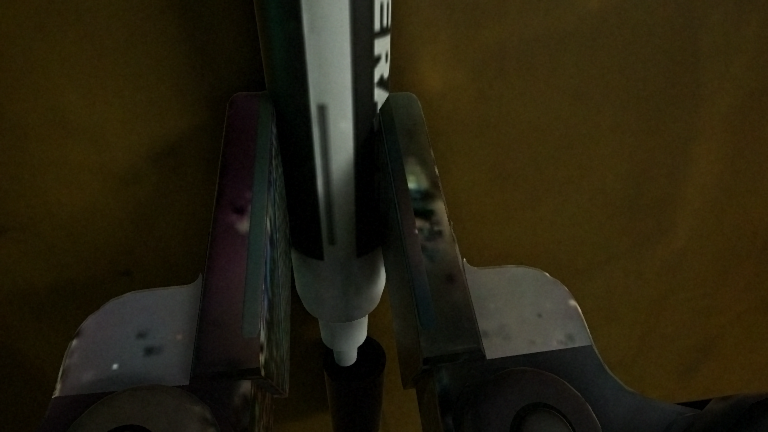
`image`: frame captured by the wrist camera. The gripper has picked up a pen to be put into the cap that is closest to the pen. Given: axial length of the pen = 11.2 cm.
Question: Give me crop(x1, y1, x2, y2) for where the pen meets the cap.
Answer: crop(240, 240, 410, 410)
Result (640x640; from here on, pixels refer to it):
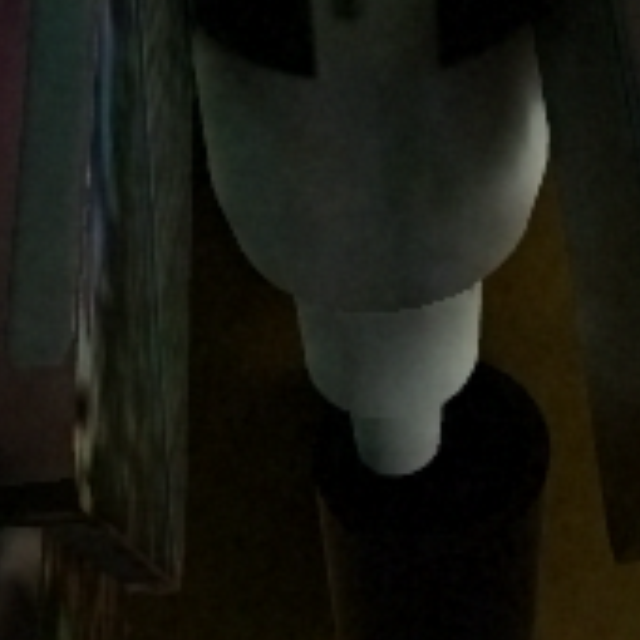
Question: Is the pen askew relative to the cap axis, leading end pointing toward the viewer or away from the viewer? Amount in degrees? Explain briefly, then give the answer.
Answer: If it were straight, the pen would be seen about 37° from end-on
It's seen about 37° from end-on
Its back end leans 37 - 37 = 0°
Answer: 0°
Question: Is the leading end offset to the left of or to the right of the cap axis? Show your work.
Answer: Leading end at (398, 439), cap at (432, 448)
Gap along the axis ≈ 0.9 mm
Pushed straight in, it lands at (398, 449)
Its miss has a component of 33.7 px to the left
Scale that way ≈ 16.57 px/mm
Offset = 33.7 / 16.57 = 2.0 mm
Answer: left
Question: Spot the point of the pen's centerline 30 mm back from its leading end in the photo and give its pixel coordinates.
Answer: (375, 54)
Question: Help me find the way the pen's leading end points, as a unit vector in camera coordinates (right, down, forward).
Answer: [-0.02, 0.83, 0.56]
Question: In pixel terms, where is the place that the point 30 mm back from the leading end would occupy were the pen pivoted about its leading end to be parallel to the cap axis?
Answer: (380, 49)
